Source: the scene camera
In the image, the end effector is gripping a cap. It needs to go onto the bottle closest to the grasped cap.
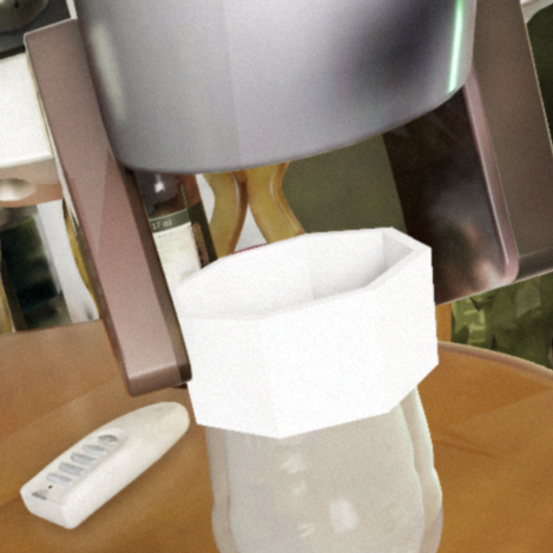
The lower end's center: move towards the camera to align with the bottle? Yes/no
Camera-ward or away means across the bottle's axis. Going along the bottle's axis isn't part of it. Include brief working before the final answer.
Lower end at x=276, y=110, bottle at x=285, y=270
Gap along the axis ≈ 17.4 mm
Pushed straight on, it lands at x=301, y=275
Its miss has a component of 8.0 px towards the camera
Scale that way ≈ 2.54 px/mm
Offset = 8.0 / 2.54 = 3.1 mm
Answer: no

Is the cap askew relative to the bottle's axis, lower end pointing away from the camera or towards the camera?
away

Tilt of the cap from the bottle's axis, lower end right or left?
left
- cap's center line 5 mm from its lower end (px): x=271, y=56
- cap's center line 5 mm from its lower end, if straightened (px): x=268, y=56
